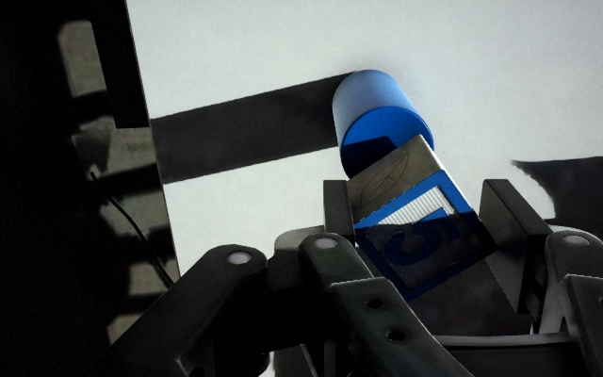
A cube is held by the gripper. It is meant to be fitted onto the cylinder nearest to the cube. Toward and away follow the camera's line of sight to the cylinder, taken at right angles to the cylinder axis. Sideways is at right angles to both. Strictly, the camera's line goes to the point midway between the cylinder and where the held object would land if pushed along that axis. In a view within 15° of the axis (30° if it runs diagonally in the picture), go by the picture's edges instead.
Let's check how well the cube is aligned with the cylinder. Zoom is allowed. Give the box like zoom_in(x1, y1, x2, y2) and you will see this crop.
zoom_in(290, 50, 550, 310)
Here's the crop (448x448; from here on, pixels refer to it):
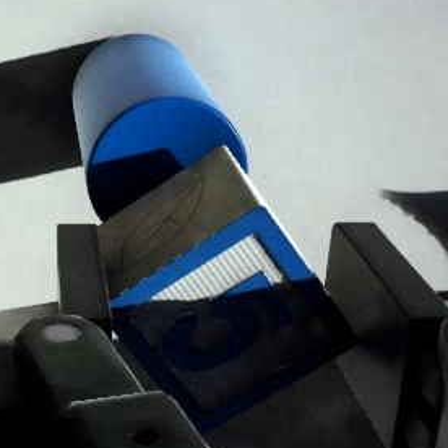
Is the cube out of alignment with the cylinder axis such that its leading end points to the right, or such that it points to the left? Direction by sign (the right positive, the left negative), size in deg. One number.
-1
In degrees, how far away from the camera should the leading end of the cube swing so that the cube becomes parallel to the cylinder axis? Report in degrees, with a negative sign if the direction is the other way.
1
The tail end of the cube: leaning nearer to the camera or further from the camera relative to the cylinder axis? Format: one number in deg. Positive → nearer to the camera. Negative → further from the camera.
-1
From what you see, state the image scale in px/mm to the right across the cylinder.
5.6
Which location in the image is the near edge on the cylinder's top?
[139, 103]
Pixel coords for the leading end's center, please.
[196, 250]
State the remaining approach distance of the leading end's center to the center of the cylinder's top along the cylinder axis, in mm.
5 mm
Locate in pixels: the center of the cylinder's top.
[167, 177]
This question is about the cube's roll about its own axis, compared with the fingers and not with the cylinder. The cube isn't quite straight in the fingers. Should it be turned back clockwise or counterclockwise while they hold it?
It should be turned back clockwise, 36 degrees.
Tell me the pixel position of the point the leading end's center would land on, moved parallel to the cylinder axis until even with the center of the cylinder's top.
[192, 238]
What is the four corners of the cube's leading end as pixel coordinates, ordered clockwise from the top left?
[83, 235], [225, 141], [309, 264], [170, 349]
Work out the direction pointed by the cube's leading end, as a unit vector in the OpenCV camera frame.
[0.00, -0.39, 0.92]
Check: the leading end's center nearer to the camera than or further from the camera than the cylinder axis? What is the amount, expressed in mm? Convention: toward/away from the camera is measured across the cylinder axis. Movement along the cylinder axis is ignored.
13 mm further
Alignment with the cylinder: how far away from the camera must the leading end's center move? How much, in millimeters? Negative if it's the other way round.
-13
